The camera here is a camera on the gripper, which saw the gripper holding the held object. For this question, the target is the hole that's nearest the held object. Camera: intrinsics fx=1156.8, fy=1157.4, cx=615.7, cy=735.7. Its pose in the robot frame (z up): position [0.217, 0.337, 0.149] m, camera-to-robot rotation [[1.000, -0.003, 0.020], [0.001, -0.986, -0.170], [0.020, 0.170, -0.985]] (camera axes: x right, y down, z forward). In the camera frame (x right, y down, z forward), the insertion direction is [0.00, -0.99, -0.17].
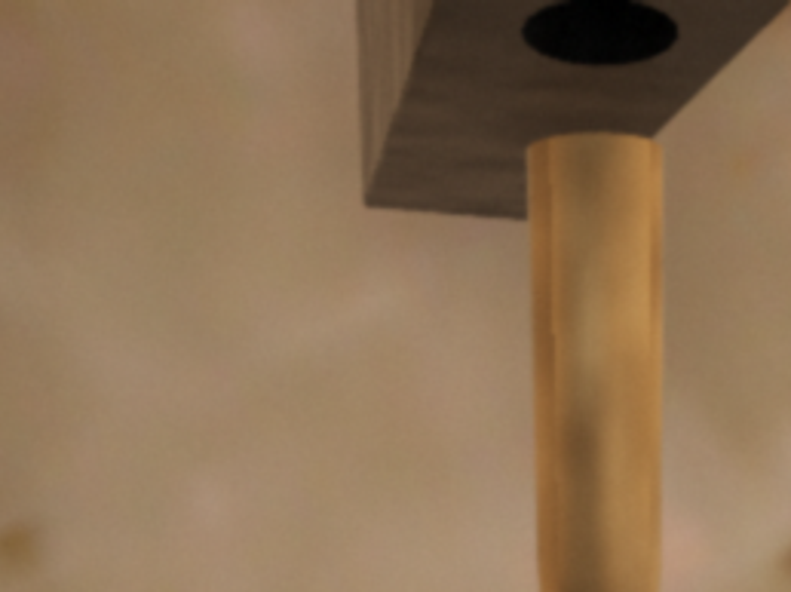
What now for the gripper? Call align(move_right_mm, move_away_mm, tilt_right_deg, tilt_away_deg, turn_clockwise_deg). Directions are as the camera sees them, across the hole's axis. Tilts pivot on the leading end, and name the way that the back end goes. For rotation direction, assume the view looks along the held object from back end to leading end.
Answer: align(0.4, -2.8, -1, -5, 0)

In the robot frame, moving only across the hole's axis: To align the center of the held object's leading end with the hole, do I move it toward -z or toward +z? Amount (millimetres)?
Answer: +z, 3 mm

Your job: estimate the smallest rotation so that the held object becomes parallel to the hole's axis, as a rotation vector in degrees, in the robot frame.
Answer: [-5, 0, -1]

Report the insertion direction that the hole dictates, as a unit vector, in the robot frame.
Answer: [0.00, 1.00, 0.00]
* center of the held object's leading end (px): (595, 150)
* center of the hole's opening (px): (600, 34)
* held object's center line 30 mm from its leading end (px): (599, 535)
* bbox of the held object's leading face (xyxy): [527, 133, 662, 165]
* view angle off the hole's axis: 69°
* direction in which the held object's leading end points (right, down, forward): [-0.01, -0.97, -0.25]
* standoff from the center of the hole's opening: 7 mm
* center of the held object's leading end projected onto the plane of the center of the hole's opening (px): (594, 49)
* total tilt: 5°
